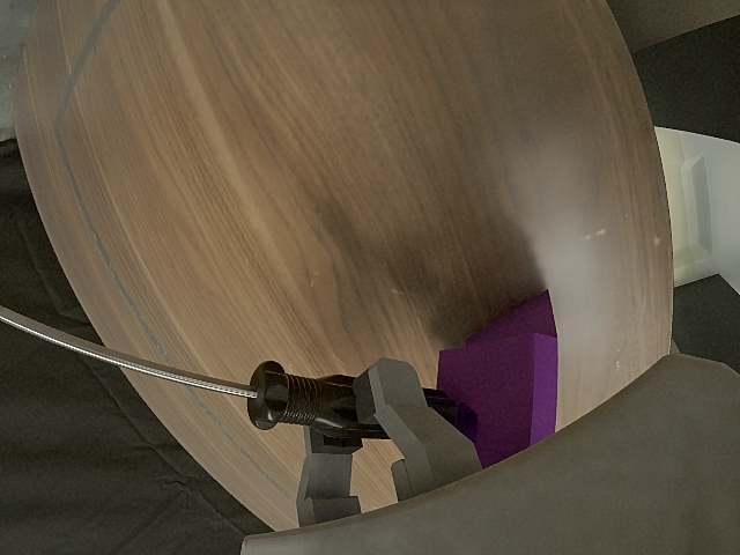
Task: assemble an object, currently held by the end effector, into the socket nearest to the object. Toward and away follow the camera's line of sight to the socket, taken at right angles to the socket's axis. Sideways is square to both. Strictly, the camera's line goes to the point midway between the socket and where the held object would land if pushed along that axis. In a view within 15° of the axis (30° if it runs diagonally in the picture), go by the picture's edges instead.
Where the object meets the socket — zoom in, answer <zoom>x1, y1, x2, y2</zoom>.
<zoom>230, 290, 490, 550</zoom>
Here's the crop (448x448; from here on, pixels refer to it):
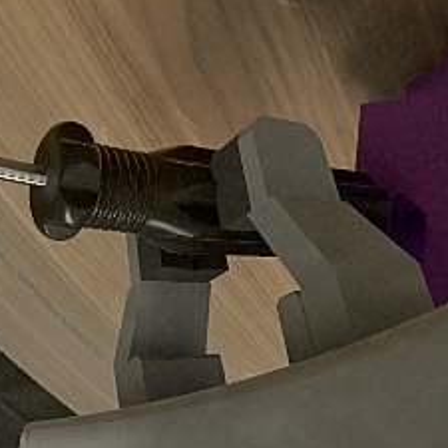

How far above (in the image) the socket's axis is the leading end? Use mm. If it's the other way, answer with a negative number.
6.2

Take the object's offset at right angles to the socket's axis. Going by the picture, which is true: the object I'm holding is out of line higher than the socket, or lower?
higher

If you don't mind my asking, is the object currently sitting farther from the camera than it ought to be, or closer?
farther

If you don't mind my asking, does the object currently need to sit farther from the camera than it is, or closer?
closer

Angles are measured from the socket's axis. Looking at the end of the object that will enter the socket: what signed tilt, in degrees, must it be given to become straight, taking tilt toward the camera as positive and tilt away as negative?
12.6°

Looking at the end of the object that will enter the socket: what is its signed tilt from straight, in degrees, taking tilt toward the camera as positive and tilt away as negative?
-12.6°
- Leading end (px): (366, 214)
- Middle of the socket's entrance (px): (396, 238)
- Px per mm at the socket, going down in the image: 3.8
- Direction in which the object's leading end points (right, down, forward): [0.79, 0.31, 0.53]
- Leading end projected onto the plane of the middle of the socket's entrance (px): (374, 214)
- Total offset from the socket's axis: 11.8 mm
